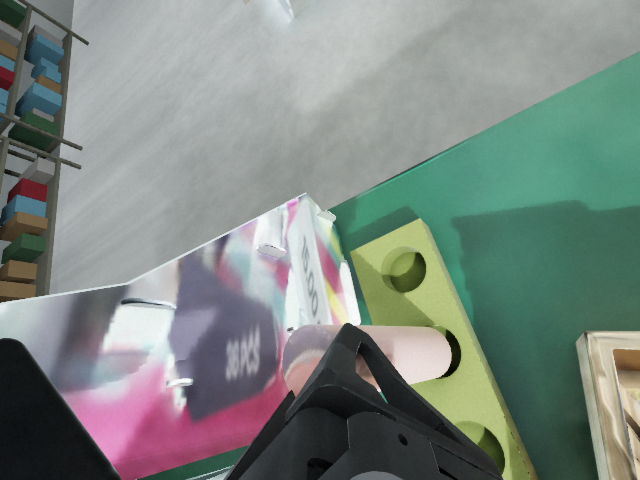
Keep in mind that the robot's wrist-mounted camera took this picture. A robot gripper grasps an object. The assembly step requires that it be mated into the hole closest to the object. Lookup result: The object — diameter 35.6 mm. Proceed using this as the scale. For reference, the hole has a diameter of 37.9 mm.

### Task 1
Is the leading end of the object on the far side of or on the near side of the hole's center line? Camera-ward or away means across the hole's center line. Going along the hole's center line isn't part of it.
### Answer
far side

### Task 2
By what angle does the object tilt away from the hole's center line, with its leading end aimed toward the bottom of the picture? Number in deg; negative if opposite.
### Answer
-1

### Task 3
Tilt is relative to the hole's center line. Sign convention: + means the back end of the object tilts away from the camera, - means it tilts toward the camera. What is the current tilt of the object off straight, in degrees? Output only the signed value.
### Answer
+9

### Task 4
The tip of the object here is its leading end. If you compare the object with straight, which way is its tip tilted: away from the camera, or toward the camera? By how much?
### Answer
Toward the camera, 9 degrees
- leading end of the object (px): [427, 352]
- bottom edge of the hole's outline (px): [438, 379]
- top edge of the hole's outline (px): [429, 324]
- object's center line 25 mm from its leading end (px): [411, 353]
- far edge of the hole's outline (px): [408, 352]
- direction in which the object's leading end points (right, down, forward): [0.65, 0.19, 0.74]
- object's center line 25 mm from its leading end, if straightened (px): [416, 353]
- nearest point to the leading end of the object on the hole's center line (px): [431, 351]
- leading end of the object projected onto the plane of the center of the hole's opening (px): [429, 352]
